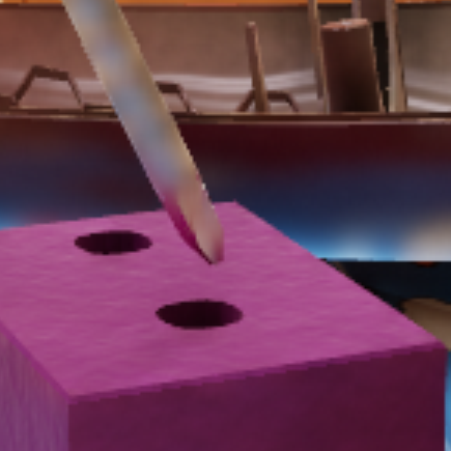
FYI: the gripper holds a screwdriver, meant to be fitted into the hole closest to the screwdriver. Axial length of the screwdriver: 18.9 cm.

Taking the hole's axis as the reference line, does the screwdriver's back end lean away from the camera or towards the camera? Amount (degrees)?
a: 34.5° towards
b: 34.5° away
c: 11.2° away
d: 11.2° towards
d
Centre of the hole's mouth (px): [199, 314]
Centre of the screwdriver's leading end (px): [216, 263]
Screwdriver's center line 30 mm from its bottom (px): [96, 17]
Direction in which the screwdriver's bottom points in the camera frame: [0.41, 0.82, 0.39]
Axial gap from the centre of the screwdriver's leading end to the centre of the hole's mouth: 5 mm
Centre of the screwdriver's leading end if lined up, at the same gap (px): [199, 265]
